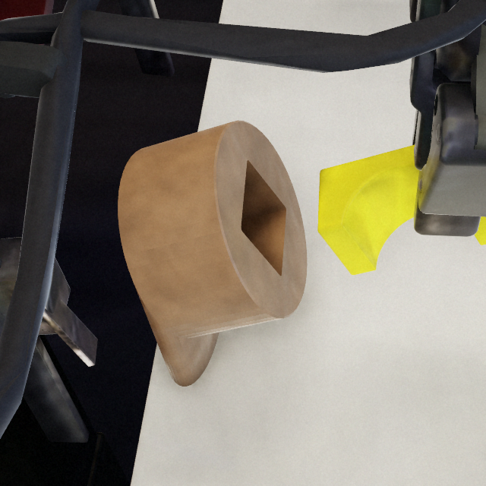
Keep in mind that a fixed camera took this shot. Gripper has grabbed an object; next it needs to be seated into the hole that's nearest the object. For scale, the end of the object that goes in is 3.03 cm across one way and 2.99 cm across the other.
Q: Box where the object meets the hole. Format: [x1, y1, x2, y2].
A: [226, 70, 486, 330]
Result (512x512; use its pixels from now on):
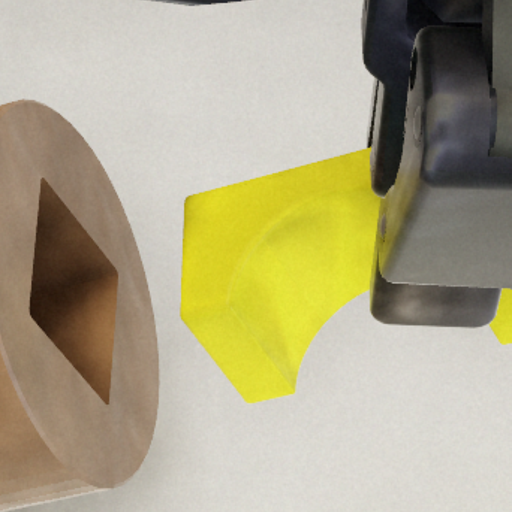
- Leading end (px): (214, 301)
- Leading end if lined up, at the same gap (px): (188, 263)
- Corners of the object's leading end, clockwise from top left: (182, 194), (248, 284), (245, 407), (176, 319)
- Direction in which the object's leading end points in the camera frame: [-0.88, 0.23, 0.42]
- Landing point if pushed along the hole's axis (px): (102, 328)
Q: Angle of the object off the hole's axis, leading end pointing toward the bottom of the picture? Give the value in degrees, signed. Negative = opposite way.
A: 1
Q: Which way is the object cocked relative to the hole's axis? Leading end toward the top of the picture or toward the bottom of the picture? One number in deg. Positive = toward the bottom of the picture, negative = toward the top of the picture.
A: 1
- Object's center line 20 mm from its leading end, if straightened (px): (313, 277)
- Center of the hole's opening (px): (75, 292)
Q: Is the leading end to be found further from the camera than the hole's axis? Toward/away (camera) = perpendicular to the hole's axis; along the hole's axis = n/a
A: Yes
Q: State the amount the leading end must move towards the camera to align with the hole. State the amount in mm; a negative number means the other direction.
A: 8.5
